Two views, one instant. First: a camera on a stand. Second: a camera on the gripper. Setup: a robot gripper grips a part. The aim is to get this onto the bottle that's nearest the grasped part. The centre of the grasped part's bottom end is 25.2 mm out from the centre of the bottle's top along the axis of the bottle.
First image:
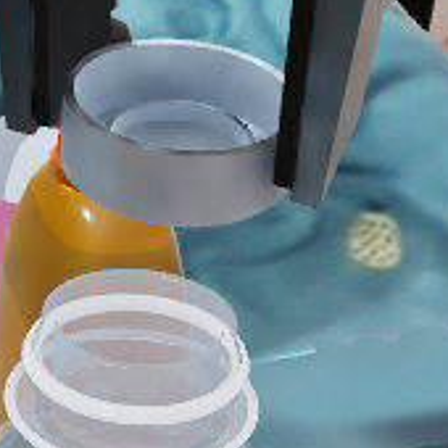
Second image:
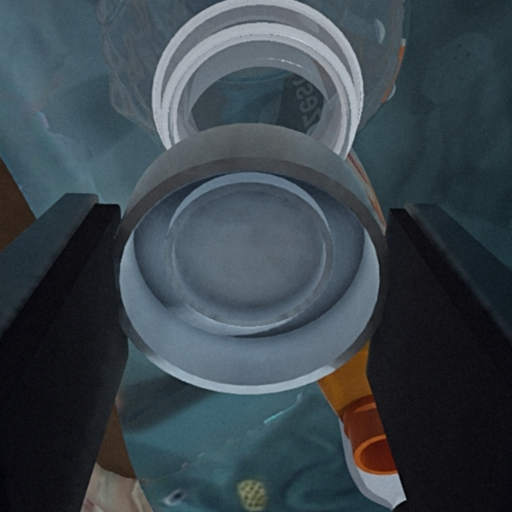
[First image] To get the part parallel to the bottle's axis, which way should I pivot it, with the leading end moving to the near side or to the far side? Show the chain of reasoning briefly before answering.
If it were straight, the part would be seen about 65° from end-on
It's seen about 59° from end-on
Its back end leans 65 - 59 = 6° to the near side, so its leading end points to the far side
Final answer: Near side

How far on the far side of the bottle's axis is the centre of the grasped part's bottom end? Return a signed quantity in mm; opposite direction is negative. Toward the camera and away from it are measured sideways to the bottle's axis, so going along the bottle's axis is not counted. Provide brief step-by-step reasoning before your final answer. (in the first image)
The first image: leading end at (177, 166), bottle at (140, 317)
The second image: leading end at (248, 240), bottle at (260, 141)
Let g be the gap along the axis, d the offset away from the first image's camera, and s the offset to the right in the first image
s ≈ 3.2 mm
In the first image it looks 22.6 mm out along the axis: 0.86 g + 0.52 d = 22.6
In the second image it looks 13.2 mm out along the axis: 0.44 g + 0.89 d + 0.14 s = 13.2
Solving: g = 25.1 mm, d = 1.9 mm
Final answer: +1.9
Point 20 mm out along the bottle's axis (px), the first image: (152, 201)
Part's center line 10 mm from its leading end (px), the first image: (183, 106)
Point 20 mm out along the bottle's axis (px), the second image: (265, 204)
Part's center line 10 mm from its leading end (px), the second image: (248, 280)
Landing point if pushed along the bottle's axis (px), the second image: (245, 156)
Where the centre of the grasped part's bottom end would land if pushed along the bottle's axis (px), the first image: (162, 312)

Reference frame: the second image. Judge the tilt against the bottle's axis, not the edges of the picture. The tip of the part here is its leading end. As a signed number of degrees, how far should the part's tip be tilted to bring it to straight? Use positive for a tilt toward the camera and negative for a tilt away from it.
+6°

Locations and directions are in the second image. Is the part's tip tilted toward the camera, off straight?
No.
